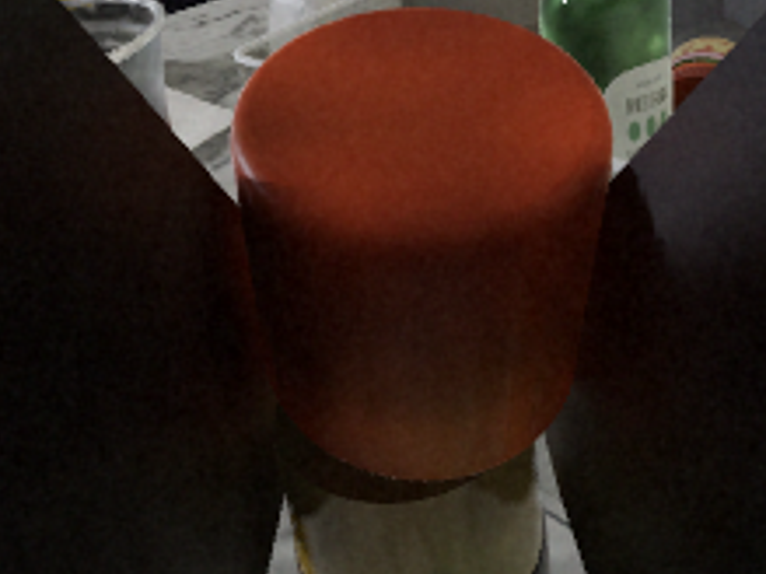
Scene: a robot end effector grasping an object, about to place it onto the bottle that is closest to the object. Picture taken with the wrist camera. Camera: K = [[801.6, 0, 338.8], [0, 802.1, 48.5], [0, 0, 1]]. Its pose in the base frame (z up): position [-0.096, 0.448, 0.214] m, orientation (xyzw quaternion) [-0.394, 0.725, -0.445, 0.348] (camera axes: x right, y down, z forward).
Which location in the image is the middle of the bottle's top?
[396, 385]

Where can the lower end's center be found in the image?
[416, 326]

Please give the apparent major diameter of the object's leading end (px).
315

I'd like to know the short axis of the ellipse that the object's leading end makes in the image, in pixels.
269

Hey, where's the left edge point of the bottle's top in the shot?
[266, 404]

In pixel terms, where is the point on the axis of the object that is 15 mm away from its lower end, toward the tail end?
[418, 181]

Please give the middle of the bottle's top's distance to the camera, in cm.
6.8 cm

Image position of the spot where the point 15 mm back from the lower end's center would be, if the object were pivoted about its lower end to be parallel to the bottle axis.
[390, 154]

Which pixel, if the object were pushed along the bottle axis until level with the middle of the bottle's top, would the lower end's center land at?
[424, 377]

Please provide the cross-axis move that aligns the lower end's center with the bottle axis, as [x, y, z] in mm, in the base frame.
[0.6, 2.2, 0.0]

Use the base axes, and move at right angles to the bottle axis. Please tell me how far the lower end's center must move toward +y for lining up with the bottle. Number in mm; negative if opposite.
2

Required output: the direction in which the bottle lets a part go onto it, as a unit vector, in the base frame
[0.00, 0.00, -1.00]

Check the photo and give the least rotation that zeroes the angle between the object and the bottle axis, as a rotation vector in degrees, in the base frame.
[0, 14, 0]

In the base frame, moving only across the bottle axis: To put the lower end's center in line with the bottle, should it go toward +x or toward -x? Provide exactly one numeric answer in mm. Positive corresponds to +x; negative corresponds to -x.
1

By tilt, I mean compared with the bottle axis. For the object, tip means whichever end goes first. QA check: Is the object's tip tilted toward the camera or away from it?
The tip is tilted 13° away from the camera.

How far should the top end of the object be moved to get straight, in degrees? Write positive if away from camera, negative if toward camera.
+13°

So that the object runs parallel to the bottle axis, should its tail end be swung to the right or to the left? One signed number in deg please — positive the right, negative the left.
-5

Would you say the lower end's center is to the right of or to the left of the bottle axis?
right

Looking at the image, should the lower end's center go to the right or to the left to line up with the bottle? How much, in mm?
2 mm left

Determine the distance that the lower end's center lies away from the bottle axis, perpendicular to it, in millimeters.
2
